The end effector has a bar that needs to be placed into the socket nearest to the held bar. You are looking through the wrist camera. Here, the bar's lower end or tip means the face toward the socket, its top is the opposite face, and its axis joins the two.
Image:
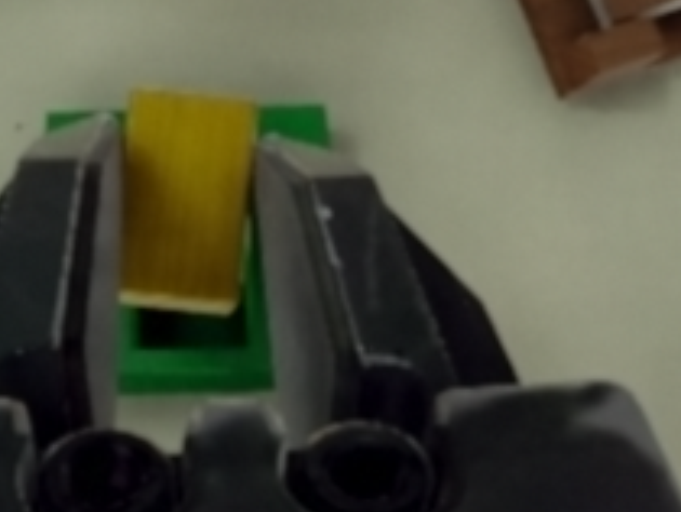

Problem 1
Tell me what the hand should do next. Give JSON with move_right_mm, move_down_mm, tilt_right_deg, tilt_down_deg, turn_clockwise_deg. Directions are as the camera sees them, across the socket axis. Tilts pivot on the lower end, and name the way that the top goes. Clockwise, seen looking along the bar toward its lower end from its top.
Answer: {"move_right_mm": 0.7, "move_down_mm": 4.6, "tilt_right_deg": -1, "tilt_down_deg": 1, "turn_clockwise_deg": -8}
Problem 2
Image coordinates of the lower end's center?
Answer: (183, 213)
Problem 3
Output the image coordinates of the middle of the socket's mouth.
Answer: (189, 253)
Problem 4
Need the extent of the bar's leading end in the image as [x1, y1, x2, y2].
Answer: [113, 115, 250, 314]
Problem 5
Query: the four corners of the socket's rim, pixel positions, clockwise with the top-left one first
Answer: (126, 161), (246, 157), (254, 347), (129, 351)
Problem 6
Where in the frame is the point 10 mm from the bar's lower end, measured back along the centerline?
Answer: (183, 199)
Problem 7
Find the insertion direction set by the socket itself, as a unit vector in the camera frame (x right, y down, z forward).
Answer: [-0.02, 0.26, 0.97]
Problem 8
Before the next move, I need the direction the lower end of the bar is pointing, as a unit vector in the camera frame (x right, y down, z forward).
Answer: [-0.03, 0.27, 0.96]
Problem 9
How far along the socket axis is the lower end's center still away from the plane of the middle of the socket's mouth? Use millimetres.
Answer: Unclear from nearly end-on: roughly 0 to 14 mm. A look from the side would help.
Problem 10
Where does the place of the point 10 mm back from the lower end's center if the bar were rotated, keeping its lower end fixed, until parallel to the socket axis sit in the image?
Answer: (182, 200)
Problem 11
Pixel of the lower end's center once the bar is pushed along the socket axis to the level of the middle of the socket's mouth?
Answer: (184, 221)
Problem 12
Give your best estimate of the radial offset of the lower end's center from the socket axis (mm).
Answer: 4.7 mm
